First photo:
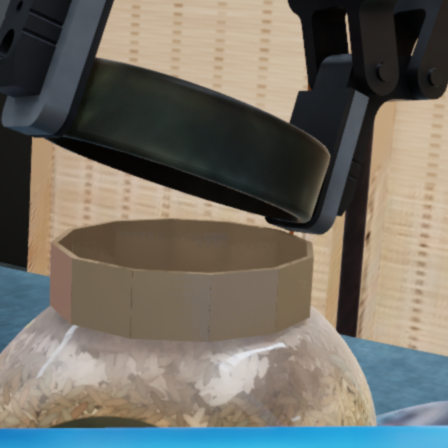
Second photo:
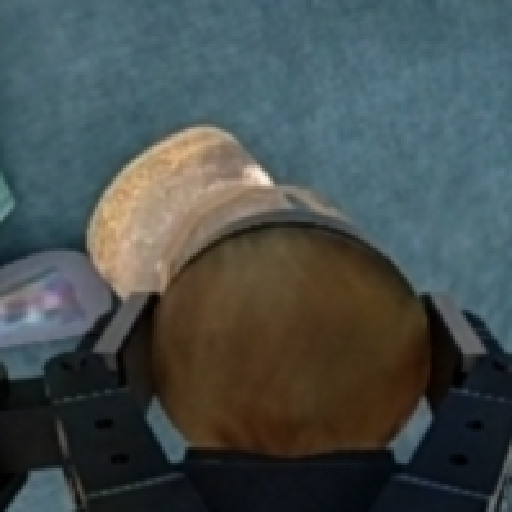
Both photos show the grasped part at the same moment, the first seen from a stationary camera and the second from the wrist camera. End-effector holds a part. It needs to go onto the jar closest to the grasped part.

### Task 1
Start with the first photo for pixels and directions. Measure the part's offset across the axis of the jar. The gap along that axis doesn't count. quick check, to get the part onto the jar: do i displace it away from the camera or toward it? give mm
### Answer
toward the camera, 7 mm
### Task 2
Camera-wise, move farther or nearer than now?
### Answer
Nearer
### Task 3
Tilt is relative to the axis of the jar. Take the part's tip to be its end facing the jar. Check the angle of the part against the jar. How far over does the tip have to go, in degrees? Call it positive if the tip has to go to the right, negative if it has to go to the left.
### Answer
+16°
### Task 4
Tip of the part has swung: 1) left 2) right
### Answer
1
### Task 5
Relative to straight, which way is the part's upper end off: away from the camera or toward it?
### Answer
Its upper end is off away from the camera.
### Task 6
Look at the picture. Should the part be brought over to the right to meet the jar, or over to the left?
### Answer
right
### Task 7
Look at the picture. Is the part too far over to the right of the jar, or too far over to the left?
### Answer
left
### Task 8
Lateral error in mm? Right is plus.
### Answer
-3 mm
